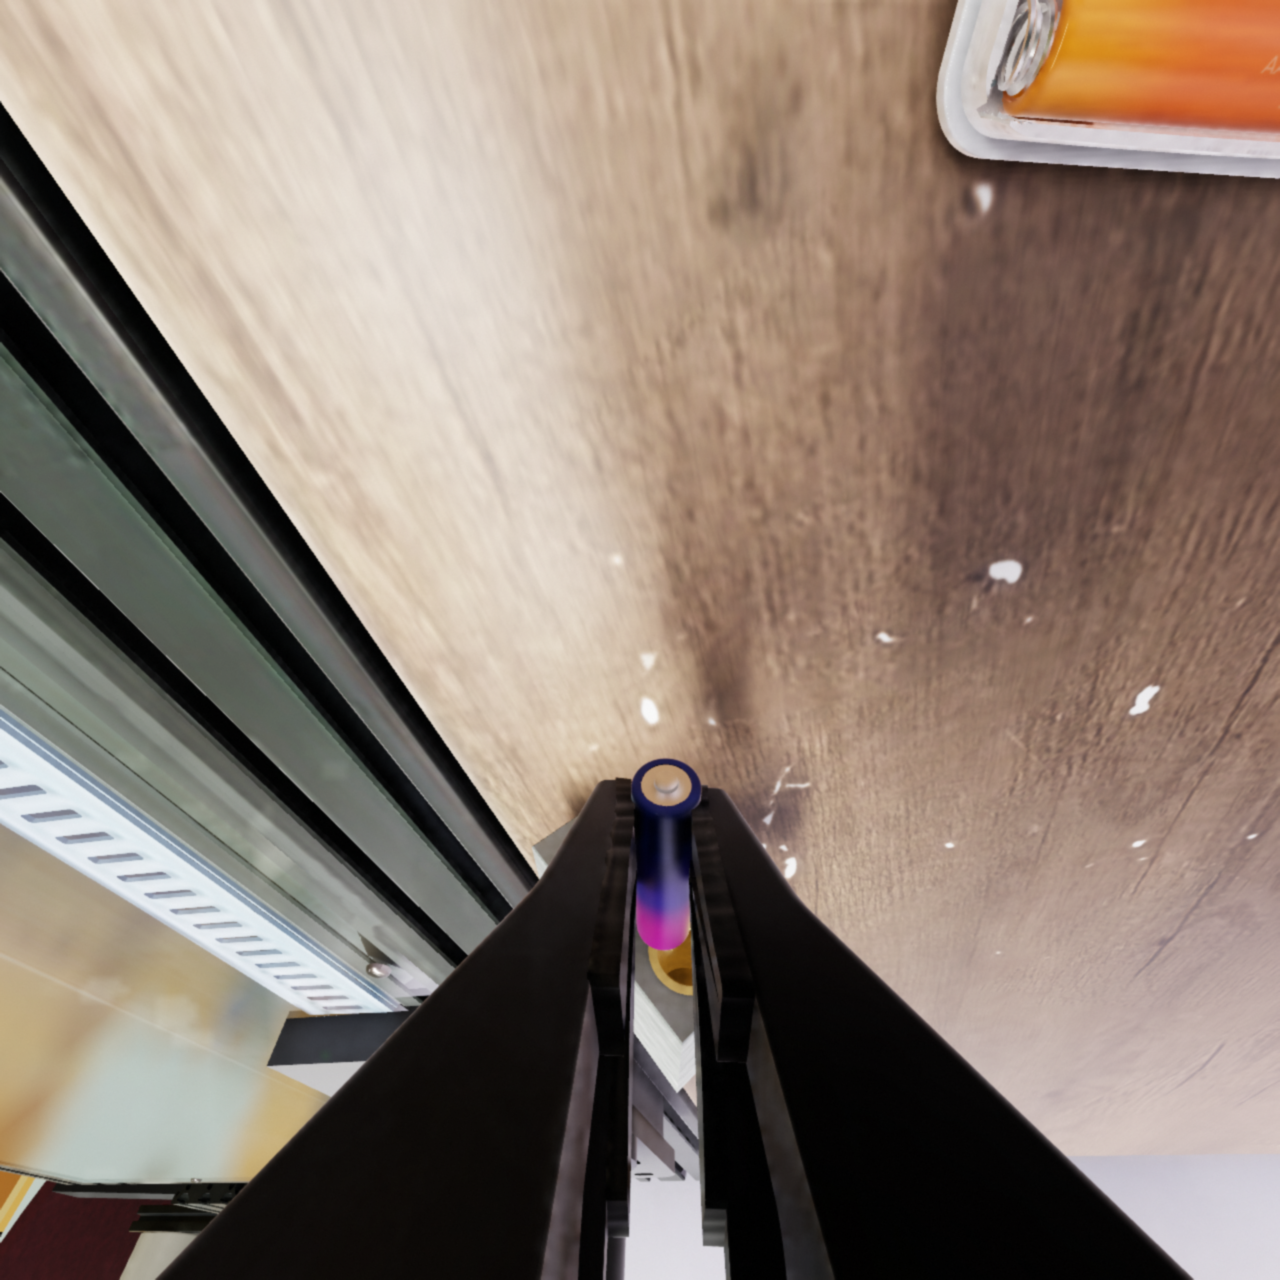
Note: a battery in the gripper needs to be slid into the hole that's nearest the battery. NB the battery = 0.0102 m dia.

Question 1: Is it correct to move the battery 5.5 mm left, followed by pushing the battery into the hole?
Not yet. That move goes the wrong way. Move the battery 5.5 mm right. Then push it straight in.
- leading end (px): [663, 924]
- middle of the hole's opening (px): [689, 949]
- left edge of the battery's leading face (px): [636, 921]
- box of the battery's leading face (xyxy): [636, 898, 690, 952]
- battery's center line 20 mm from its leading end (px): [664, 869]
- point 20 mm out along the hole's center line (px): [694, 902]
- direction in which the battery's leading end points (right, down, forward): [0.02, 0.77, 0.64]
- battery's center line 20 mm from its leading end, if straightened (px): [664, 870]
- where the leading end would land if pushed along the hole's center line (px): [662, 950]
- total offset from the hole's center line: 5.6 mm
